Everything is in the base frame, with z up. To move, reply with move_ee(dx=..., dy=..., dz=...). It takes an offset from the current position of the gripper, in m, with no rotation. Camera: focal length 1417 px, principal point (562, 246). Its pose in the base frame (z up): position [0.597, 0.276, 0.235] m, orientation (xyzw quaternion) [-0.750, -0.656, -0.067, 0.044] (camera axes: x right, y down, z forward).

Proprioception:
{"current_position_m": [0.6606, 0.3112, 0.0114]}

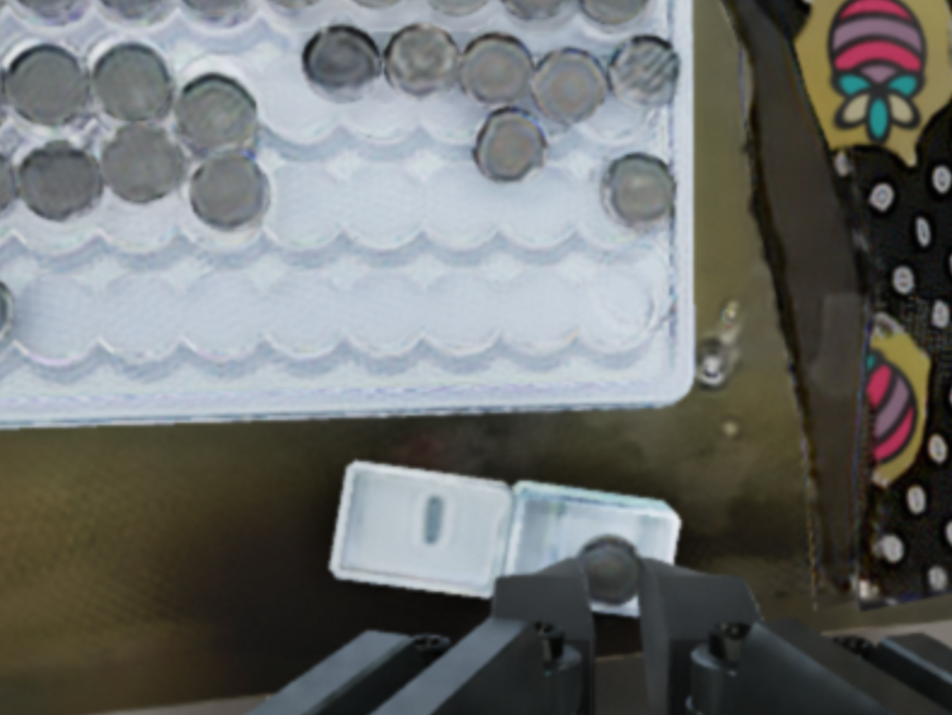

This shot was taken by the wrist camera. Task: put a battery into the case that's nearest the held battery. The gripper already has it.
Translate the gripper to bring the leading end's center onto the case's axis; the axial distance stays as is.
move_ee(dx=-0.0016, dy=-0.0019, dz=0.0000)
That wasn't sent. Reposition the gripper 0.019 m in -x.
move_ee(dx=-0.0190, dy=0.0000, dz=0.0000)
